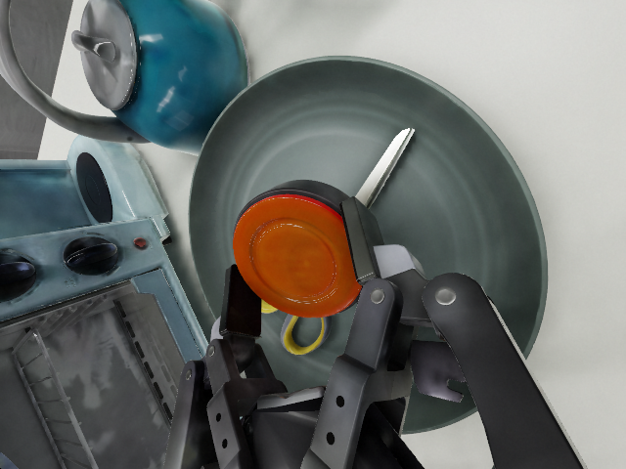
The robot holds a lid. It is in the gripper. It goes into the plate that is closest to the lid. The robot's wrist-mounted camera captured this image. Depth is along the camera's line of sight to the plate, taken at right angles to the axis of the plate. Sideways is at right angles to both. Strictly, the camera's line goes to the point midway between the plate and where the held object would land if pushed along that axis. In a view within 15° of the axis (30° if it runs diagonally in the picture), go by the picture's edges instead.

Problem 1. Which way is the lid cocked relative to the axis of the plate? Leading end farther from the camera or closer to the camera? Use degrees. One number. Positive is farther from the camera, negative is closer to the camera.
5

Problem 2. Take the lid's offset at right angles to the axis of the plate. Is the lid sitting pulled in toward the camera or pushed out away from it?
Pulled in toward the camera, 26.5 mm.

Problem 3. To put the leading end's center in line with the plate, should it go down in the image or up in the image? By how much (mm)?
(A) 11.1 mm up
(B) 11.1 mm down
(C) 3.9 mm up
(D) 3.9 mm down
B

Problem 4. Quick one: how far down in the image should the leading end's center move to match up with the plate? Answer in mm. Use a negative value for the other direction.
11.1

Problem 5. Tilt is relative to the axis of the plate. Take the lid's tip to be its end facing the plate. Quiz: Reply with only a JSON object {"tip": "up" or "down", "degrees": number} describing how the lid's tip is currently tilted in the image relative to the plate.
{"tip": "up", "degrees": 15}

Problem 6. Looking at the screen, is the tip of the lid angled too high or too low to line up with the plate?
Too high

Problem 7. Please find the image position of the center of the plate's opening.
[303, 267]

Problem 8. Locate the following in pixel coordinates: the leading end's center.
[308, 243]

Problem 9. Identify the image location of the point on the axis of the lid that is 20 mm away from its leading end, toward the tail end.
[296, 260]

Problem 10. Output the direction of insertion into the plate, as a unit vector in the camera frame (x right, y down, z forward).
[0.50, -0.22, 0.84]

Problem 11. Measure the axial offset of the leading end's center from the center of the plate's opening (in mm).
19.2 mm

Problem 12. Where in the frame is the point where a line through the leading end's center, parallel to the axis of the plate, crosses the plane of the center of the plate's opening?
[324, 236]
